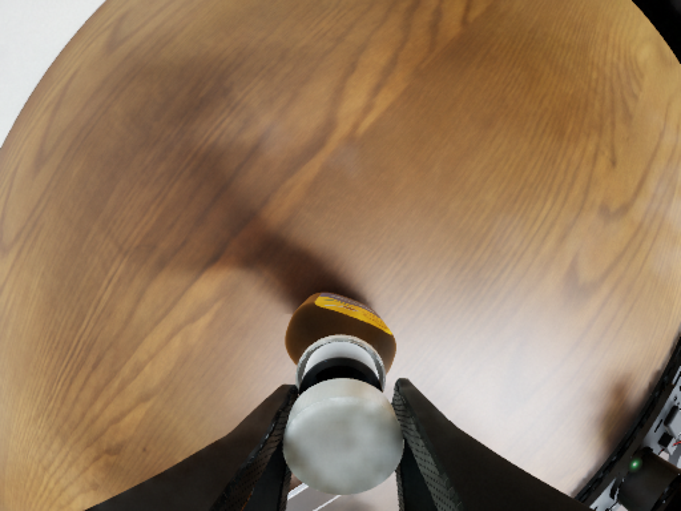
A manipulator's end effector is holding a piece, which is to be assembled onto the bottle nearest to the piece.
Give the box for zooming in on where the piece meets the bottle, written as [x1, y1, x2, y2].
[250, 331, 430, 511]
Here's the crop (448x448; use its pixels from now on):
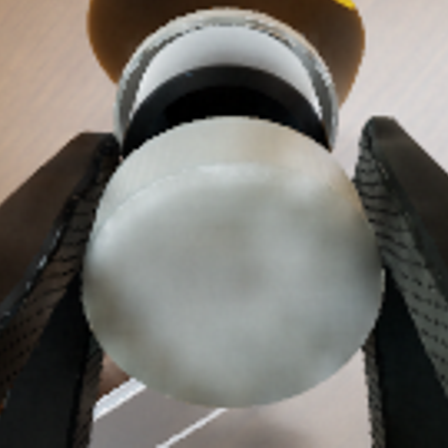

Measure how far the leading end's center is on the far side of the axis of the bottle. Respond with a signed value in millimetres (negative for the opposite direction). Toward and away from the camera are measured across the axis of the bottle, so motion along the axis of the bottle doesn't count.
7.2

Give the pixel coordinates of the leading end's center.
[230, 240]

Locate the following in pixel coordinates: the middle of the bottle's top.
[225, 162]

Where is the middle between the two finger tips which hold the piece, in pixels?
[236, 165]

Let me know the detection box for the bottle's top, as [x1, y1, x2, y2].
[121, 66, 329, 249]

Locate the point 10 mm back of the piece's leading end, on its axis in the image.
[232, 281]

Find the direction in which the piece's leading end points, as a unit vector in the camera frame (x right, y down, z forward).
[-0.01, 0.09, 1.00]

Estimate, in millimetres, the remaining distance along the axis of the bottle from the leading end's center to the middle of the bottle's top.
6.5 mm

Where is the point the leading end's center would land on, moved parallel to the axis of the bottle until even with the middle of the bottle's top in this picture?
[230, 214]

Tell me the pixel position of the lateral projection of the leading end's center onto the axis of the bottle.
[225, 186]

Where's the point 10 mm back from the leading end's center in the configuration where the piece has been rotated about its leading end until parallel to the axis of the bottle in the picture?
[230, 287]

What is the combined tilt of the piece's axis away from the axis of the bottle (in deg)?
5
